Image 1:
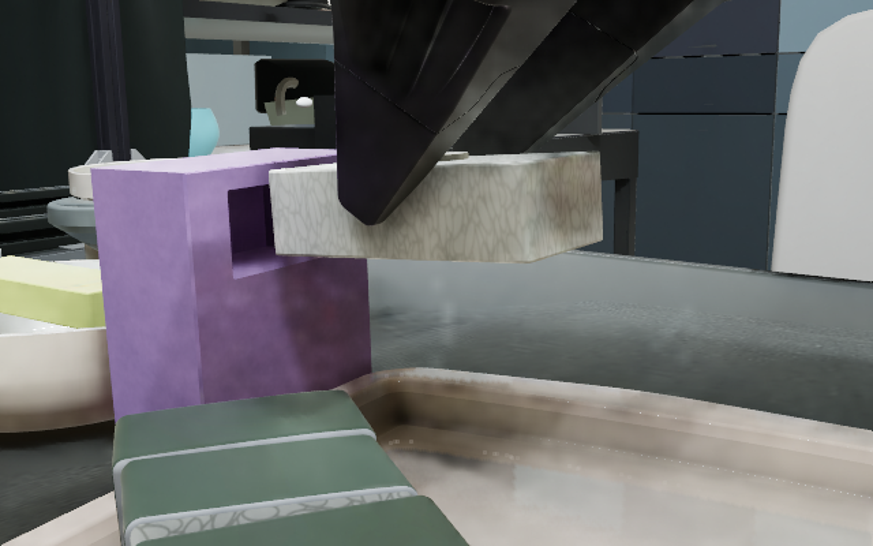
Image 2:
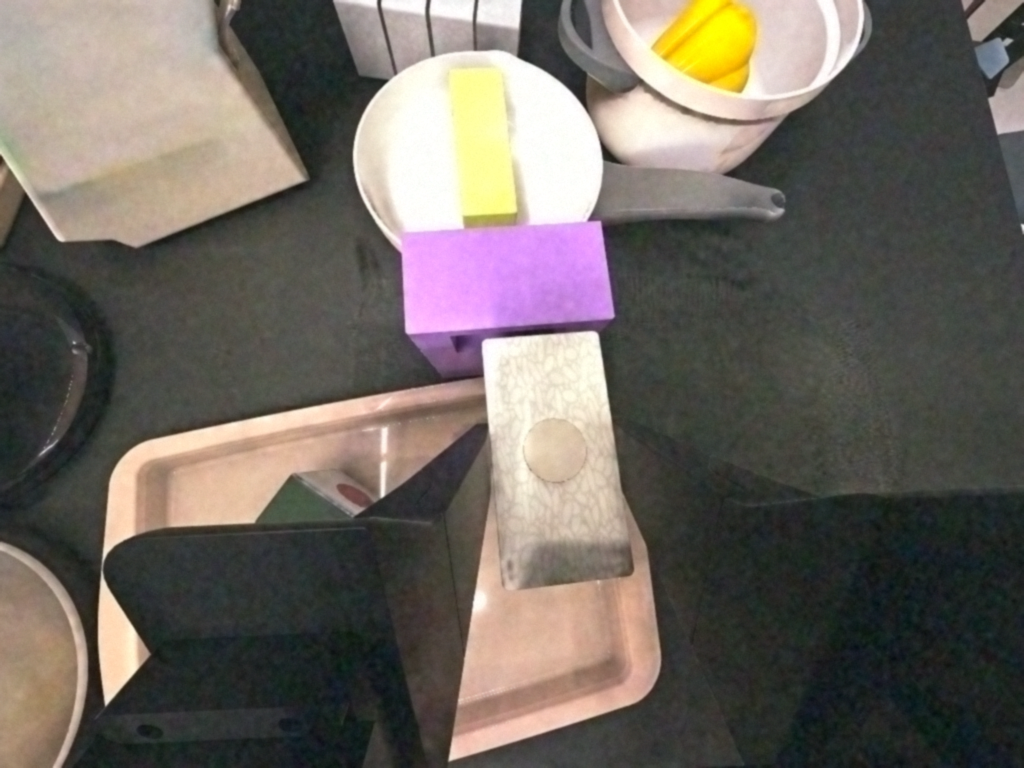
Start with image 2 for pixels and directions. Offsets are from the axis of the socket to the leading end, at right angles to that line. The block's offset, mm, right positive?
9.7 mm

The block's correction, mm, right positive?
-9.7 mm

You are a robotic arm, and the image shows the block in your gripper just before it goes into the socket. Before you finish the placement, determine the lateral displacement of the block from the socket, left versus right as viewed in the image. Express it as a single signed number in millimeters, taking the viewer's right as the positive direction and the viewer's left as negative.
+9.7 mm

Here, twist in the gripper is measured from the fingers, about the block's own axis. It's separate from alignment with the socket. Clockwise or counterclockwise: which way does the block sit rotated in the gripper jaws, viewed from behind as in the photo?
Clockwise

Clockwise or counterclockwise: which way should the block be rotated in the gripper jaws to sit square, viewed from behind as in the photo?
Counterclockwise

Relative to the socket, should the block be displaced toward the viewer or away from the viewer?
Away from the viewer

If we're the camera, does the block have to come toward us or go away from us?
away from us

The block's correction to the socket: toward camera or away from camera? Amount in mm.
Away from camera, 2.7 mm.

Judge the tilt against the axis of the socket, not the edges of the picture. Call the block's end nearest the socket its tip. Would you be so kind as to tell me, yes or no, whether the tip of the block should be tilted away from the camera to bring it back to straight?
No
